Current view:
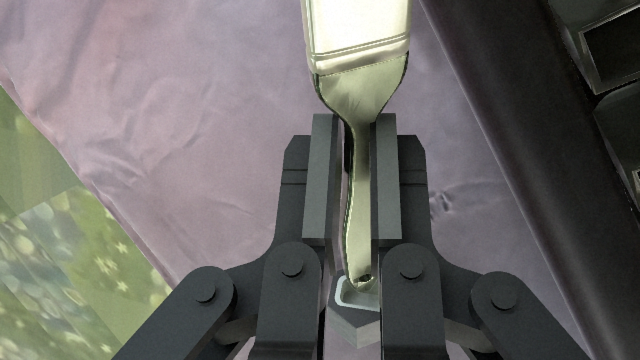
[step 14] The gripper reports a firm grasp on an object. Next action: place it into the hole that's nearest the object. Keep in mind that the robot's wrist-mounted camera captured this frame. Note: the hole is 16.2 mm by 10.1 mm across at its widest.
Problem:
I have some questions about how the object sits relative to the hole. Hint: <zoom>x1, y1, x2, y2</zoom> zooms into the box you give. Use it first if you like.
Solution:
<zoom>300, 200, 420, 320</zoom>
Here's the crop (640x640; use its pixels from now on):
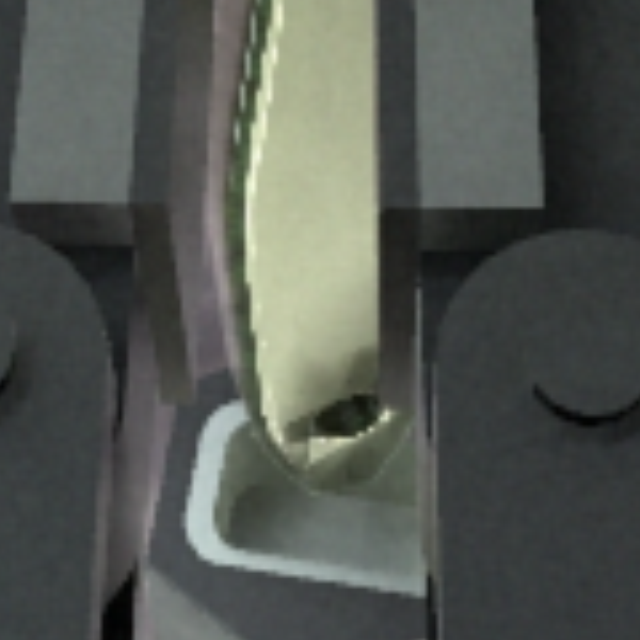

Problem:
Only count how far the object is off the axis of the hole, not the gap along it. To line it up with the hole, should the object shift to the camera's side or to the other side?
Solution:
the camera's side

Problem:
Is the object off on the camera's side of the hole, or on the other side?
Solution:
the other side

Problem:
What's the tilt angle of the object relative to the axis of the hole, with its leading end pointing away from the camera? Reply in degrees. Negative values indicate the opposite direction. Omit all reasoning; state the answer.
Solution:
-5

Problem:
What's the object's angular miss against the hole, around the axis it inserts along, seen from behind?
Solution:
28 degrees counterclockwise

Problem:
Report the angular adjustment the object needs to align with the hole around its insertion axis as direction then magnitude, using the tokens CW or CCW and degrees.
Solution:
CW 28
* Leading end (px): (333, 456)
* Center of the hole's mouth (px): (331, 496)
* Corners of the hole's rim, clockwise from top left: (231, 414), (454, 448), (436, 581), (207, 545)
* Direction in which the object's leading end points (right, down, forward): [0.07, 0.64, 0.77]
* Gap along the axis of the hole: 2 mm
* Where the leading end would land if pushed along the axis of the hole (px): (333, 470)
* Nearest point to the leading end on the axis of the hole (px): (331, 482)
